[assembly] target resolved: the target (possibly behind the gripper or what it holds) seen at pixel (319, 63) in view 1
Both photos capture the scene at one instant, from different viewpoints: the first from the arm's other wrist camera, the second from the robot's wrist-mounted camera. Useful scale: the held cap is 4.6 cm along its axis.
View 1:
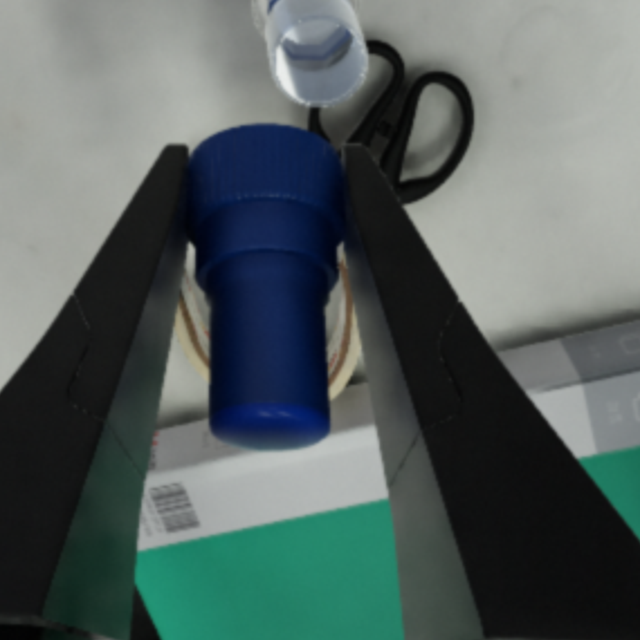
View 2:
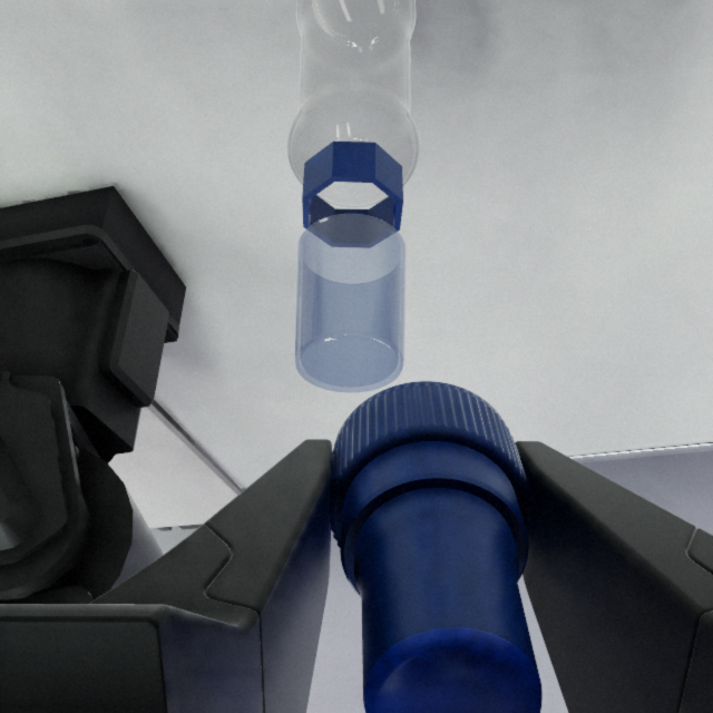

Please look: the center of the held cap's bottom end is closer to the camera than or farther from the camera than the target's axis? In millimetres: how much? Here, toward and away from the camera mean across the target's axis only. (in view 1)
Farther, 11.2 mm
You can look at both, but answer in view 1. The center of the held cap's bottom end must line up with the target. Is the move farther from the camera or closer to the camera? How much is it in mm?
Closer, 11.2 mm
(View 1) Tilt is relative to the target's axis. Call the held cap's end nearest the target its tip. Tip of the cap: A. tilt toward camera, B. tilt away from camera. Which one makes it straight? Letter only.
B
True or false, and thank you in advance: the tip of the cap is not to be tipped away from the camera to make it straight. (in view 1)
False
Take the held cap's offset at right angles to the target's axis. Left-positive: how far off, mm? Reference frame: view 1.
12.8 mm
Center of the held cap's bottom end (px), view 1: [264, 166]
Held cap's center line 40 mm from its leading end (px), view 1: [268, 398]
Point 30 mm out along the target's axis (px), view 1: [331, 112]
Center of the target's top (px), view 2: [349, 367]
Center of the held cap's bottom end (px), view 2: [422, 462]
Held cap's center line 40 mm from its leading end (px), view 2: [448, 668]
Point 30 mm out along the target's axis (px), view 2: [346, 521]
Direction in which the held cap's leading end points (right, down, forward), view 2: [0.02, -0.40, 0.92]
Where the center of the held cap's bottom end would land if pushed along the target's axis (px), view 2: [417, 329]
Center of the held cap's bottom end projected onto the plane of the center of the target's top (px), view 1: [264, 118]
